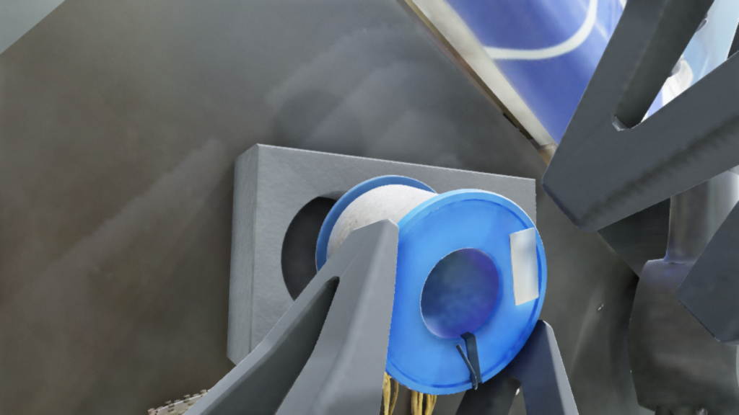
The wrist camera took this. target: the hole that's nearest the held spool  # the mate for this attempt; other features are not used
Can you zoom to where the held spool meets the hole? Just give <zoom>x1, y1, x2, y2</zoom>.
<zoom>250, 55, 610, 415</zoom>
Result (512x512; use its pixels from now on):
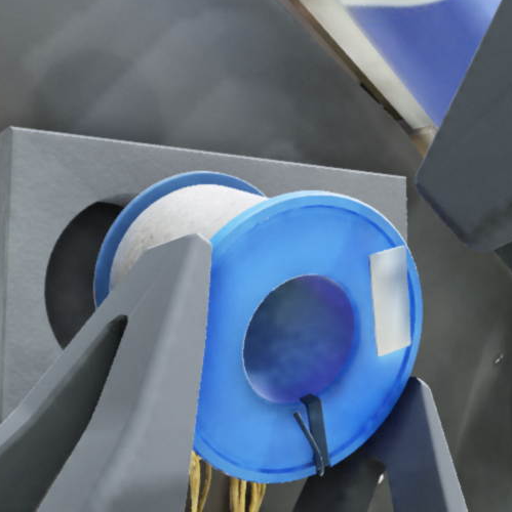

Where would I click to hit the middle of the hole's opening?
[136, 287]

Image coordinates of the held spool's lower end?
[196, 277]

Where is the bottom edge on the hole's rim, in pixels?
[133, 385]

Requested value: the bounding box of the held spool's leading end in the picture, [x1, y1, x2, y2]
[93, 170, 287, 378]

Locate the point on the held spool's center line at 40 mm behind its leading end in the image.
[300, 339]

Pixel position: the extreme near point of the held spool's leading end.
[94, 271]

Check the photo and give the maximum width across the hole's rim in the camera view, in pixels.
193 px

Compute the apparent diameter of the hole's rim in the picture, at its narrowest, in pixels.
171 px

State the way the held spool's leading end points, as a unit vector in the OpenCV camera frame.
[-0.39, -0.17, 0.91]

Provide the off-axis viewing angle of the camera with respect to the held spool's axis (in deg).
29.6 degrees

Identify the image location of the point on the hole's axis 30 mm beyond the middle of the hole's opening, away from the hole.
[194, 290]

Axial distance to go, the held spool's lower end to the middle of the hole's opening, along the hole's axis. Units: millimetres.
37.3 mm

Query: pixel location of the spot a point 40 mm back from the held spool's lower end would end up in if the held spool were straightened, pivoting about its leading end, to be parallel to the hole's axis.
[324, 279]

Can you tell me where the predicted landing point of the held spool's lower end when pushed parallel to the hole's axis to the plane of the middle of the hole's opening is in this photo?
[123, 276]

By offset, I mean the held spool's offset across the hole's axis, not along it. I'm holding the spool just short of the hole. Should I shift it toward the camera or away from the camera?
I should shift it away from the camera.

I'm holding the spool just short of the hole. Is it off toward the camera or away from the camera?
It's off toward the camera.

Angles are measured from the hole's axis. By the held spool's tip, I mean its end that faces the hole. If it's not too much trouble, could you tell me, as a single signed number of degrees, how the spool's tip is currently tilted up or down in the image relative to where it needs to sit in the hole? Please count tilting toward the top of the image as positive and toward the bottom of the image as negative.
+14.4°

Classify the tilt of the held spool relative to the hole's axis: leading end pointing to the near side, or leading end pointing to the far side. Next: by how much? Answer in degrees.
far side, 5.5 degrees
